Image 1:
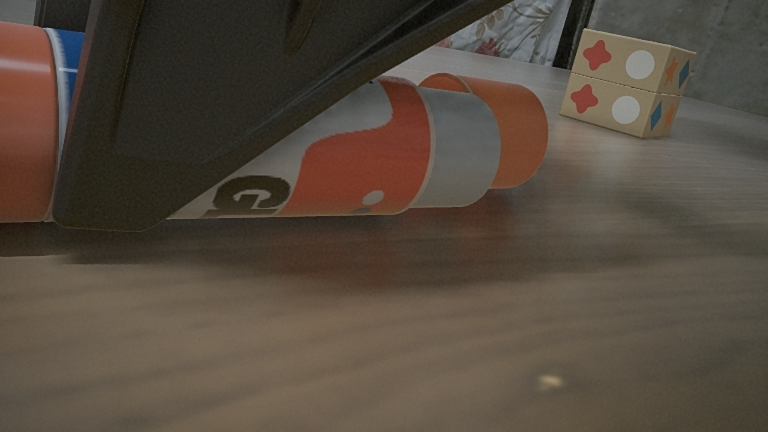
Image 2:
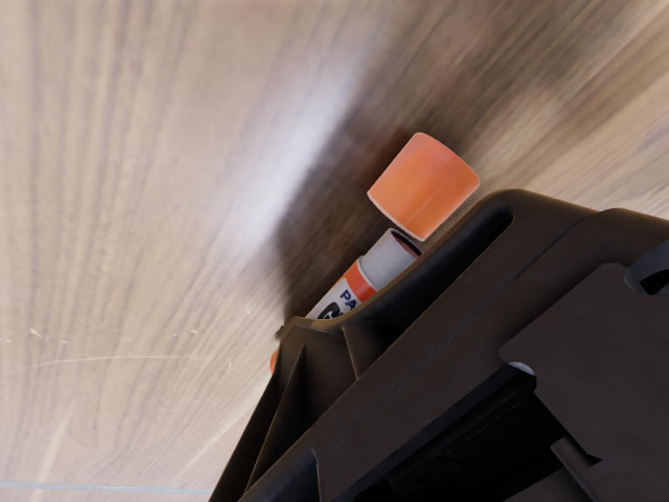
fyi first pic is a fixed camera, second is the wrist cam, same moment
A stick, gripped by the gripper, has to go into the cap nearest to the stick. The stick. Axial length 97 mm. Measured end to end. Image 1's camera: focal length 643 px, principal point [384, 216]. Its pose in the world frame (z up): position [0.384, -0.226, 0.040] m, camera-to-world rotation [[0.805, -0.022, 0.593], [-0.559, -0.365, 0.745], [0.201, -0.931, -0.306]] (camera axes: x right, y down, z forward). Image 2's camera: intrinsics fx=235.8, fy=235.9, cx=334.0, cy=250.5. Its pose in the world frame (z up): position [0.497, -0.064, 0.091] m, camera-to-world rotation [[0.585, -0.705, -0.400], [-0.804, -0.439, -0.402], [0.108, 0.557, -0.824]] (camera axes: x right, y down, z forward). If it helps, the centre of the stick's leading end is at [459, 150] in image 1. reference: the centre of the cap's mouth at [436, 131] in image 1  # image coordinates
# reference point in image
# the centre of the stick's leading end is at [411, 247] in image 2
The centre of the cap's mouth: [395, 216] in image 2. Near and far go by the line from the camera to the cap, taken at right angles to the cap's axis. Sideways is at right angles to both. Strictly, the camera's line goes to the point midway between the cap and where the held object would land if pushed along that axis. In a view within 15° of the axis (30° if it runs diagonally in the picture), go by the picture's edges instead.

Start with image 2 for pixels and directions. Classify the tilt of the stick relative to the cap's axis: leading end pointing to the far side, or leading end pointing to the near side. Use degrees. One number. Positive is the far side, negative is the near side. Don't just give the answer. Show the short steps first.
Leading end at [411, 247]
30 mm back along its center line: [365, 294]
If it were straight, that would be at [365, 293]
The difference has a component of 0.2 px to the near side
At about 0.97 px/mm, that's 0.2 / 0.97 = 0.2 mm
Its tail end leans asin(0.2 / 30) = 0° that way
Answer: 0

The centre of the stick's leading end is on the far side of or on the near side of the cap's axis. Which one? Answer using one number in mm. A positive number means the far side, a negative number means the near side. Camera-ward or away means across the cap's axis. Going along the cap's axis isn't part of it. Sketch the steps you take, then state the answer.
Image 2: leading end at [411, 247], cap at [395, 216]
Image 1: leading end at [459, 150], cap at [436, 131]
Let g be the gap along the axis, d the offset away from image 2's camera, and s the offset to the right in image 2
s ≈ 12.9 mm
In image 2 it looks 5.3 mm out along the axis: 0.99 g - 0.14 d + 0.01 s = 5.3
In image 1 it looks 3.6 mm across the axis (down is positive): 0.92 d - 0.39 s = 3.6
Solving: g = 6.5 mm, d = 9.4 mm
Answer: 9.4

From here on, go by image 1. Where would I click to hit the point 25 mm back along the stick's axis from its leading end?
[362, 144]

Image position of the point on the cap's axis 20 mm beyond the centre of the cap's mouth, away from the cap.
[366, 126]

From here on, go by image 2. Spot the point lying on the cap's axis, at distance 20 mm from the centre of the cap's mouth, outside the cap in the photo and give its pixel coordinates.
[361, 253]

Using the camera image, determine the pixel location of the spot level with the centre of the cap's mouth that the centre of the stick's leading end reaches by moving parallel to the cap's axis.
[423, 235]

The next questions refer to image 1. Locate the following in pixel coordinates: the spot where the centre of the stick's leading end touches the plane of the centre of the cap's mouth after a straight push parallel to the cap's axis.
[481, 151]

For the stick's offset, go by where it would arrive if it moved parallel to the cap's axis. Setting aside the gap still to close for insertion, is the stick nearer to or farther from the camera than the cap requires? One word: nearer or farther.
nearer
